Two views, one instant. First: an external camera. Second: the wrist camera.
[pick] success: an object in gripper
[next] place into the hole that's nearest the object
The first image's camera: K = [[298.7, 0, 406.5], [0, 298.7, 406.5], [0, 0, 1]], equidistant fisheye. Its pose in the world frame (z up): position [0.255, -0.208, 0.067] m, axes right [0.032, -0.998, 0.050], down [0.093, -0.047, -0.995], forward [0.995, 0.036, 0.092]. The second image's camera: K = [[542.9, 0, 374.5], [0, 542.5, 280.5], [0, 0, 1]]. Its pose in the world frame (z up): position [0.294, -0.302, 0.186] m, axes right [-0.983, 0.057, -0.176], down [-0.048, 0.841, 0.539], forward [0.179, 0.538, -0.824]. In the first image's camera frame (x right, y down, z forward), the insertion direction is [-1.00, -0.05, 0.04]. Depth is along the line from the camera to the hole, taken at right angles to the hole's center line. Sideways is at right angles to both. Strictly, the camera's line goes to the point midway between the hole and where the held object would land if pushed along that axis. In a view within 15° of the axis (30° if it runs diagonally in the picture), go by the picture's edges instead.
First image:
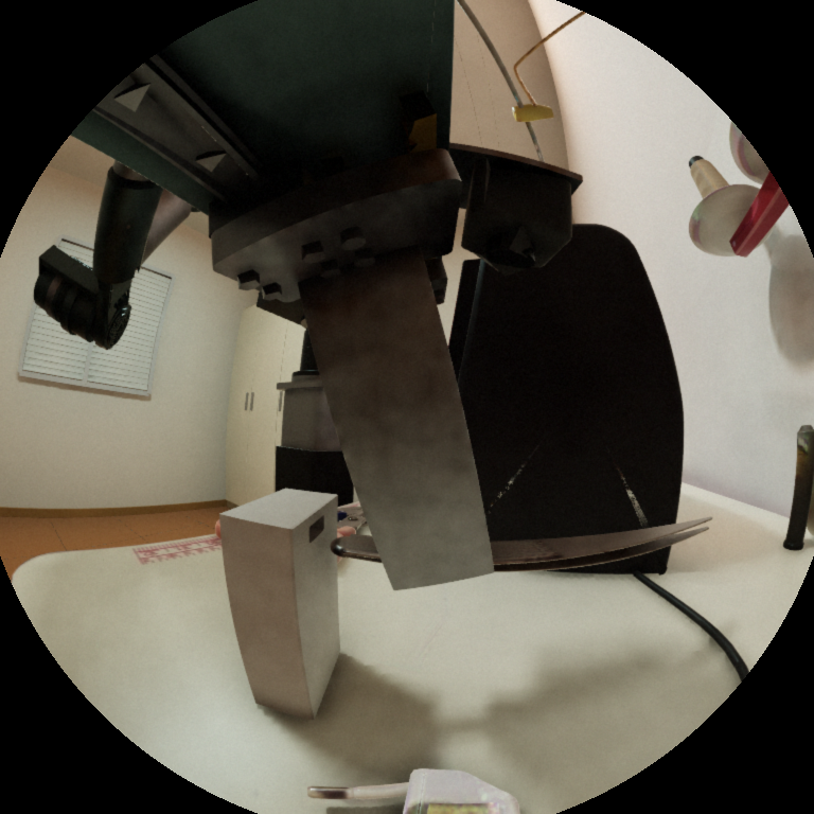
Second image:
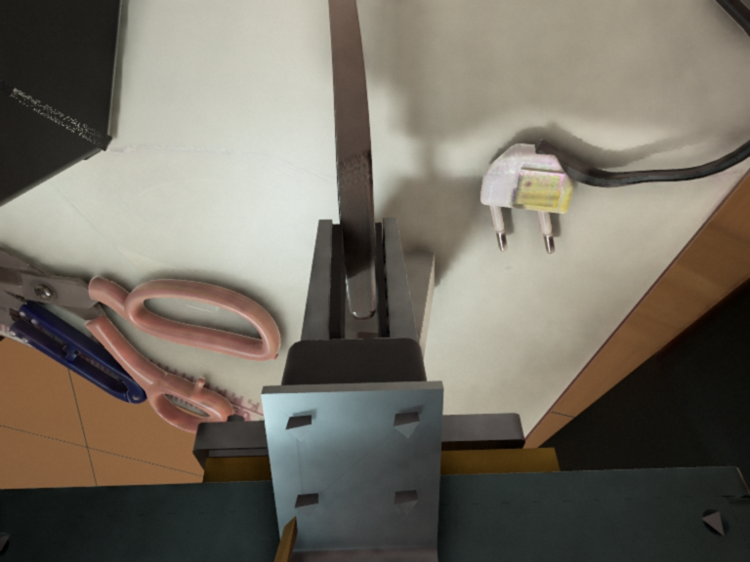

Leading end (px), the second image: (363, 321)
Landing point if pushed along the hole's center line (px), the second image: (363, 326)
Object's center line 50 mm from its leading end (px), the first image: (512, 554)
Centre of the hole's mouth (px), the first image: (317, 528)
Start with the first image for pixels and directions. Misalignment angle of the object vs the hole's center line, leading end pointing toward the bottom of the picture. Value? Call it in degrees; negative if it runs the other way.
-1
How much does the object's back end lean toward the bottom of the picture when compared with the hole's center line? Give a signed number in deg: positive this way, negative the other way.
1
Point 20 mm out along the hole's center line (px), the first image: (394, 536)
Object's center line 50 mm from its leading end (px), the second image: (353, 188)
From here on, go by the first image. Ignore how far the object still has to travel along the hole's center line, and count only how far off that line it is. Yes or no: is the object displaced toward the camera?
No
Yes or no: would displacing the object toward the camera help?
Yes
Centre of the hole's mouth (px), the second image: (372, 336)
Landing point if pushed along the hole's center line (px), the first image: (322, 541)
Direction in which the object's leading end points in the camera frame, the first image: [-1.00, -0.07, 0.04]
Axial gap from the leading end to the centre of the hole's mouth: 3 mm
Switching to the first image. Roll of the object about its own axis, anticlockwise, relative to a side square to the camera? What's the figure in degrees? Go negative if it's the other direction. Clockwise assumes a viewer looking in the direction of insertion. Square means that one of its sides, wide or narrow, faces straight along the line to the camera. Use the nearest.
35
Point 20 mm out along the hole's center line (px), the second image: (369, 288)
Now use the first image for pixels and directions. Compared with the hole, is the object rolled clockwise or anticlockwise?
Anticlockwise
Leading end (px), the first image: (330, 543)
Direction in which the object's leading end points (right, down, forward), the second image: [0.05, 0.85, 0.52]
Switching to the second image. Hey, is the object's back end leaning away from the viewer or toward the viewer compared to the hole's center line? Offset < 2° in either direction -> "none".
none
